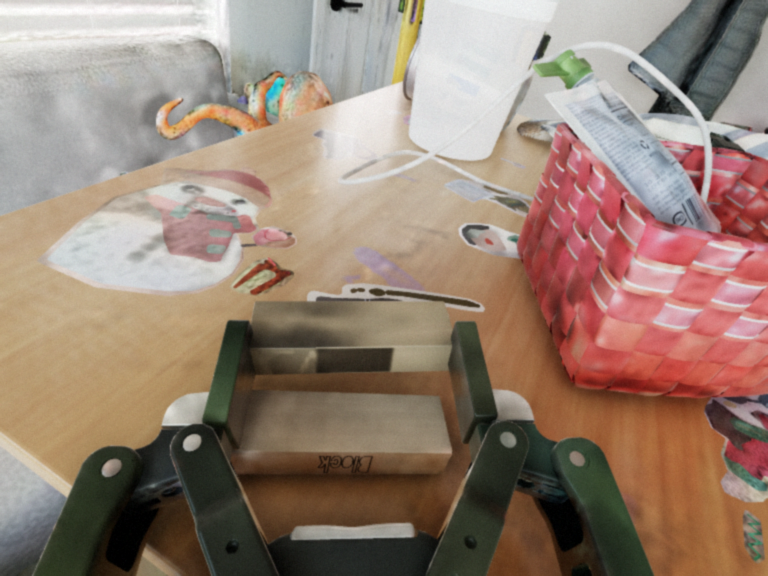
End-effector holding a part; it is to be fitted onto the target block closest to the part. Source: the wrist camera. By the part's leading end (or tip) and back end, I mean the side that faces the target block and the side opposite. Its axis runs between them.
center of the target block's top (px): (344, 420)
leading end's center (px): (352, 349)
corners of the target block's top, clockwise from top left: (239, 387), (440, 394), (454, 454), (226, 452)
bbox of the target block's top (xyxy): [226, 387, 454, 454]
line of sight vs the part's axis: 42°
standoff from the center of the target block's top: 6 mm
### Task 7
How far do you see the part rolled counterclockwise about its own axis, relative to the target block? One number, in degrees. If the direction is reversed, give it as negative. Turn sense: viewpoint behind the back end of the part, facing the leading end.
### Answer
1
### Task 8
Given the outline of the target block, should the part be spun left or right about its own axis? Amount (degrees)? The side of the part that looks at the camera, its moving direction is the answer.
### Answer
left, 1°
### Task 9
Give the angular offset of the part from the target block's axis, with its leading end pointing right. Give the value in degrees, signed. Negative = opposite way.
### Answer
5
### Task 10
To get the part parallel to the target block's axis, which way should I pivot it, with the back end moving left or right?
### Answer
right
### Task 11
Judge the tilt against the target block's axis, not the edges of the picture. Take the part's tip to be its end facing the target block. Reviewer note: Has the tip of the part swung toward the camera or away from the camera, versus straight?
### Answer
The tip has swung 2° away from the camera.
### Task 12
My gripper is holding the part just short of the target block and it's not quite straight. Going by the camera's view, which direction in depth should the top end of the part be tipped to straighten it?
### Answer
Away from the camera
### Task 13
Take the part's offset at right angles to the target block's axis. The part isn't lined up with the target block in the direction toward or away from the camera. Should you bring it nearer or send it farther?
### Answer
Nearer
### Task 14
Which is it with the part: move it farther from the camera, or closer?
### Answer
Move it closer to the camera, 28 mm.
